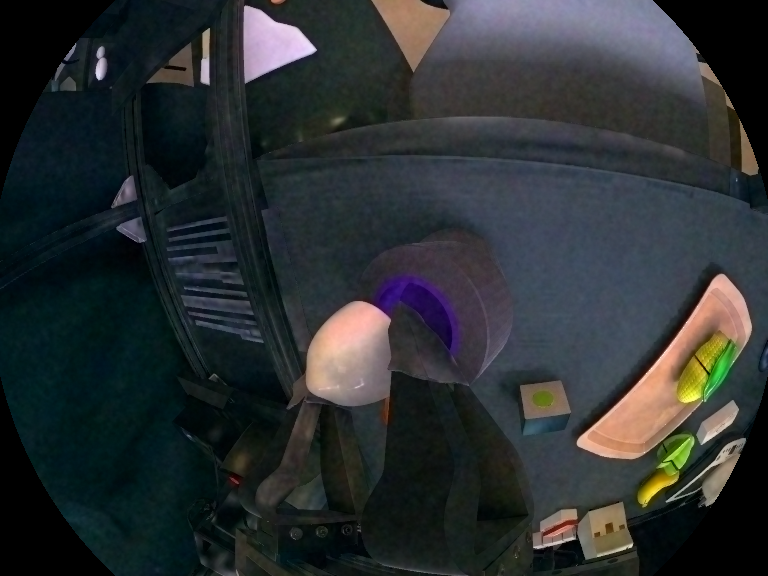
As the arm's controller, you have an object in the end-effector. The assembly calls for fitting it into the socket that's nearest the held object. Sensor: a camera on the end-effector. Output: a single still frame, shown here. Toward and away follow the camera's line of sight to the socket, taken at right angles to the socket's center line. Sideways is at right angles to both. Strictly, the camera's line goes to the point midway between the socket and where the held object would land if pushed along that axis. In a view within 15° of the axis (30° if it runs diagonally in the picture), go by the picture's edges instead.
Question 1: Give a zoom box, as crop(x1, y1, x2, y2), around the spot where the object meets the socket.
crop(250, 220, 490, 460)
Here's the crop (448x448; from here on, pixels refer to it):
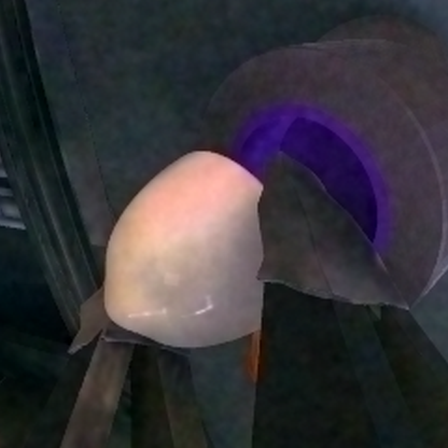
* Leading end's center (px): (233,234)
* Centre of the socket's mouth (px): (299,201)
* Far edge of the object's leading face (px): (194,252)
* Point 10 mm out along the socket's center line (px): (272,215)
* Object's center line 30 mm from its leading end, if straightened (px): (116,289)
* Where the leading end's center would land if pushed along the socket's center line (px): (286,208)

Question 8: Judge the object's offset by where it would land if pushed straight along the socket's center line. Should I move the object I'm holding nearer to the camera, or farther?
I should move it nearer.

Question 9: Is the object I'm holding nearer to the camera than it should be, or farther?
It's farther than it should be.

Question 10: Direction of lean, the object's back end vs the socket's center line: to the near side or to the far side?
Far side

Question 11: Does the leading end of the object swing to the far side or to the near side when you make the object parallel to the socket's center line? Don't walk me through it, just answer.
Far side

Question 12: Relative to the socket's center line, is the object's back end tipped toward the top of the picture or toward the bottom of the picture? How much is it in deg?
Down, 6 deg

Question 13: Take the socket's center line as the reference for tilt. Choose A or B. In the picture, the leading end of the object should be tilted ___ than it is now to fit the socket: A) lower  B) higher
A
